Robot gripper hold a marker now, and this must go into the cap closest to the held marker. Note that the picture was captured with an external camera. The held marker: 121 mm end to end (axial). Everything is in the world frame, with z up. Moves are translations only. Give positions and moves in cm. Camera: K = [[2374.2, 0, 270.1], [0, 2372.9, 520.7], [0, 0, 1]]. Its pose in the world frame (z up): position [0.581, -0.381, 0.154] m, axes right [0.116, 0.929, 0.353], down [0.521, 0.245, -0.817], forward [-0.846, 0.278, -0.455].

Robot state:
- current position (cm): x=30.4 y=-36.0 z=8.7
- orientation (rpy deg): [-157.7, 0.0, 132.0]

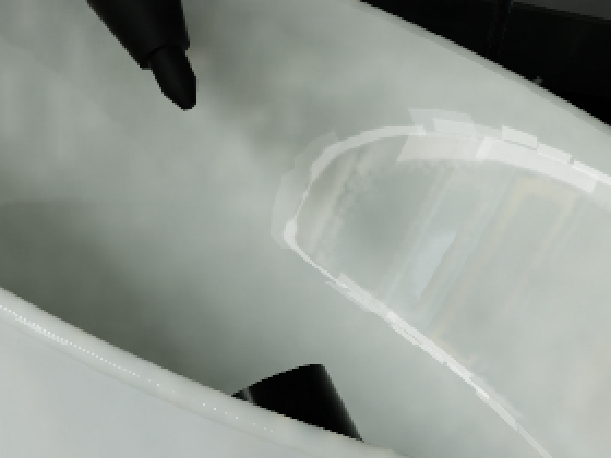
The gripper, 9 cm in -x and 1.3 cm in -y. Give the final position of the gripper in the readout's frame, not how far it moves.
x=21.4 y=-37.3 z=8.7
